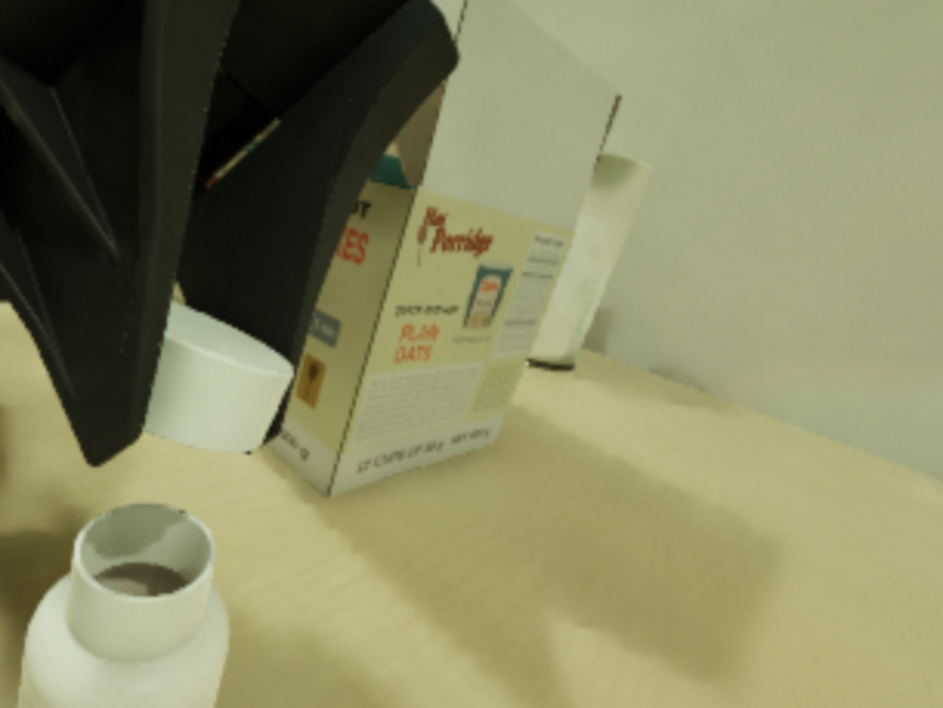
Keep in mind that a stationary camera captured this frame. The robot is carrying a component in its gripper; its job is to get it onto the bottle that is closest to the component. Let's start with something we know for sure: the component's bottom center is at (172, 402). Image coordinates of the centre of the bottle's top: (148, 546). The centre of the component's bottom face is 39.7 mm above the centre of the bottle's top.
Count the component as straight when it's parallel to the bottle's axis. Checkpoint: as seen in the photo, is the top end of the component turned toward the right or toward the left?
right
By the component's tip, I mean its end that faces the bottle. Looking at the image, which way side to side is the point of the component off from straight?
Left
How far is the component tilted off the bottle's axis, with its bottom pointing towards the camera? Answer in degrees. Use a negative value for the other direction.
9
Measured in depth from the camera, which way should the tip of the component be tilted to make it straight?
Away from the camera
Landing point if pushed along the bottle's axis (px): (146, 546)
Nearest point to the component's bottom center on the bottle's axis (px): (174, 402)
